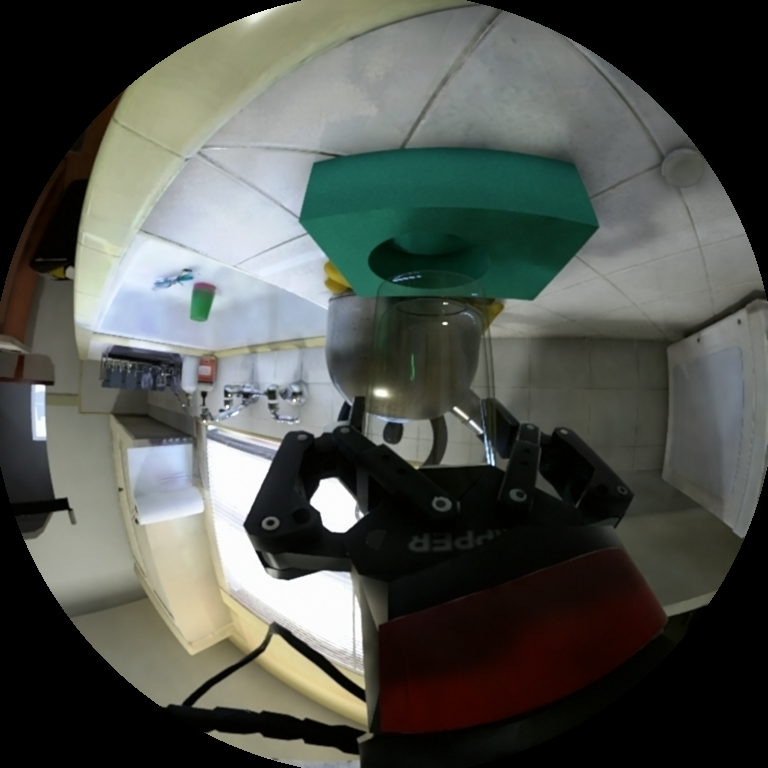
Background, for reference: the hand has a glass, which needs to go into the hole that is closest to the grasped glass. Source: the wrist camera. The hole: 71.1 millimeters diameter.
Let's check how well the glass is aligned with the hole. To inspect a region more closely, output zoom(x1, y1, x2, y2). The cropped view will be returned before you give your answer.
zoom(240, 170, 640, 570)
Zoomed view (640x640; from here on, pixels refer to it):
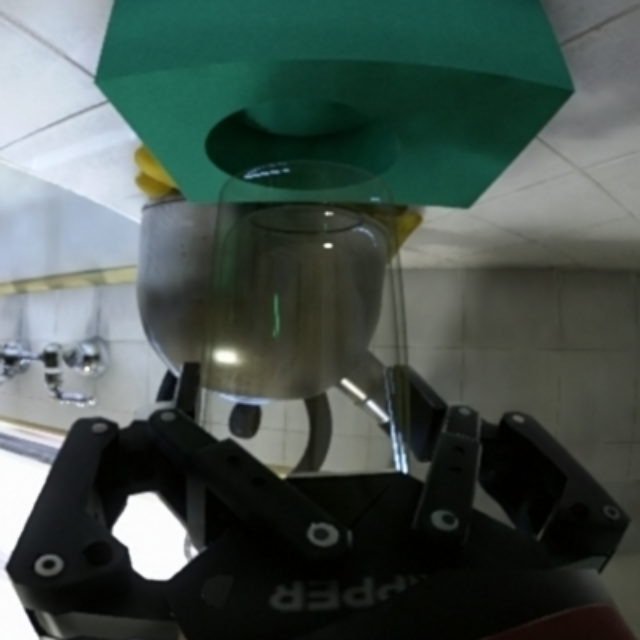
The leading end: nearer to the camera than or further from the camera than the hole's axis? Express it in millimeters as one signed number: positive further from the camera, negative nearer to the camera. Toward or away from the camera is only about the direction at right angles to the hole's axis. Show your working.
Leading end at [305, 188], hole at [302, 153]
Gap along the axis ≈ 11.1 mm
Pushed straight in, it lands at [304, 161]
Its miss has a component of 8.6 px further from the camera
Scale that way ≈ 1.2 px/mm
Offset = 8.6 / 1.2 = 7.2 mm
Answer: 7.2
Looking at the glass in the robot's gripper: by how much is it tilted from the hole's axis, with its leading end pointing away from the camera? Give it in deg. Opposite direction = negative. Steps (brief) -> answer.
If it were straight, the glass would be seen about 67° from end-on
It's seen about 71° from end-on
Its back end leans 71 - 67 = 4° further from the camera, so its leading end points nearer to the camera
Answer: -4
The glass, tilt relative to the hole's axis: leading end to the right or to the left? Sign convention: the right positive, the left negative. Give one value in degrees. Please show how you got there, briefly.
Leading end at [305, 188]
50 mm back along its center line: [305, 322]
If it were straight, that would be at [303, 321]
The difference has a component of 1.9 px to the right
At about 2.81 px/mm, that's 1.9 / 2.81 = 0.7 mm
Its back end leans asin(0.7 / 50) = 1° that way, so its leading end points to the left
Answer: -1
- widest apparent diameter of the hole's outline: 195 px
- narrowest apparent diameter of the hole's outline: 91 px
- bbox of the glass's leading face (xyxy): [223, 157, 386, 210]
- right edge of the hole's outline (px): [398, 157]
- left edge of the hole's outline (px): [206, 155]
